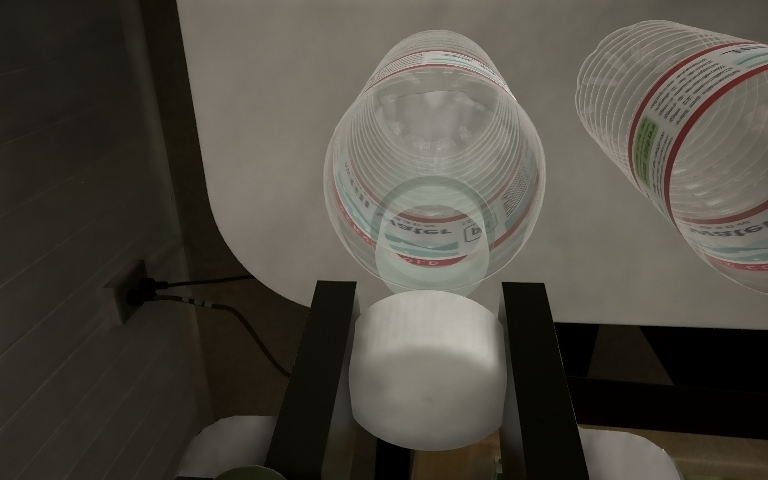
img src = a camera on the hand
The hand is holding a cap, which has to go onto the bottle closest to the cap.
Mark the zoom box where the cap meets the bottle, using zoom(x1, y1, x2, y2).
zoom(200, 80, 600, 480)
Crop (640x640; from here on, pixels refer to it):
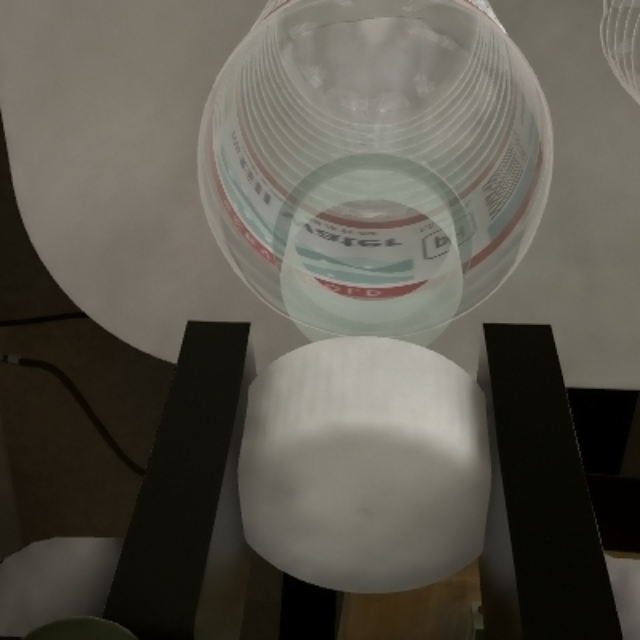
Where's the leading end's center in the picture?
[365, 432]
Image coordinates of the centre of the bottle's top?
[371, 249]
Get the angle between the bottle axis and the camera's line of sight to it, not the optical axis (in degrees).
25
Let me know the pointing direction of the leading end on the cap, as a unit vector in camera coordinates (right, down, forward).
[0.08, -0.58, 0.81]
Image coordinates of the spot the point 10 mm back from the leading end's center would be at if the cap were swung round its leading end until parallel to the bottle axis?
[363, 493]
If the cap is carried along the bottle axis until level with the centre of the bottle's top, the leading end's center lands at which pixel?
[370, 281]
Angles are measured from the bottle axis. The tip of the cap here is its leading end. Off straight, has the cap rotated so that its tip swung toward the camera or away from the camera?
Toward the camera
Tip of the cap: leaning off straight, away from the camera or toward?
Toward
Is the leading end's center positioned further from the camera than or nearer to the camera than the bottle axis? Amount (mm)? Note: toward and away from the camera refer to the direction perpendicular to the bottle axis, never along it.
5.2 mm further
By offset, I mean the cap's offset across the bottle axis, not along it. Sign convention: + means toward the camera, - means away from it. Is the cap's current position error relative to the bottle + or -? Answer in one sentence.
The error is -.
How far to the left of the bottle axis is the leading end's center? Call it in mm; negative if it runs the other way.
0.1
